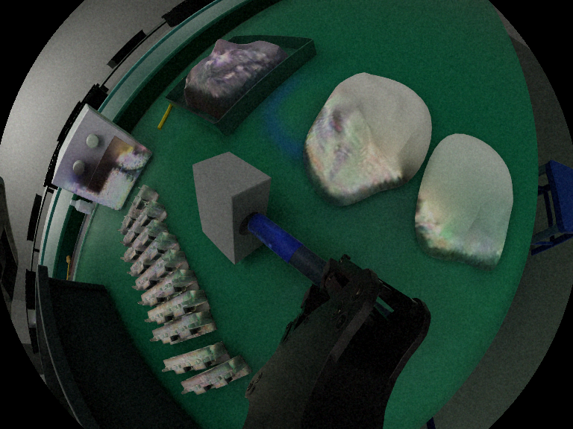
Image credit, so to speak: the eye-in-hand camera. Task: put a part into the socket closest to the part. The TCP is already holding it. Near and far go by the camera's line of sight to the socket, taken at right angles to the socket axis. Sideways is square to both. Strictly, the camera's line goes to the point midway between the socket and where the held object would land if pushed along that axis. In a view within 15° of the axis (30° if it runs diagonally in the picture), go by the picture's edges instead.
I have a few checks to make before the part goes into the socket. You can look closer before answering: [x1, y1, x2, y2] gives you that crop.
[210, 180, 320, 290]
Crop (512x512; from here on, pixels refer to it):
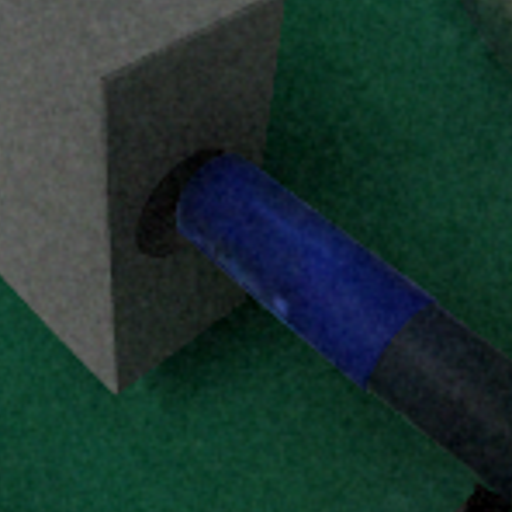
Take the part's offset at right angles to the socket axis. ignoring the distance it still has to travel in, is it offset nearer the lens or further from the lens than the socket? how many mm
nearer the lens, 1.9 mm
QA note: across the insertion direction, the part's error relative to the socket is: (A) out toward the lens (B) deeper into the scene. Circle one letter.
A
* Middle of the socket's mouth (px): [186, 204]
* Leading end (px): [208, 191]
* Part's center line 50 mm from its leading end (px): [442, 377]
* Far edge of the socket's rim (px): [210, 223]
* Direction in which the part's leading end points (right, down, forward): [-0.75, -0.53, 0.40]
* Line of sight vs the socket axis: 60 degrees
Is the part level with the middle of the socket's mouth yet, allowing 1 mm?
No
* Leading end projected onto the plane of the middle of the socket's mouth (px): [196, 182]
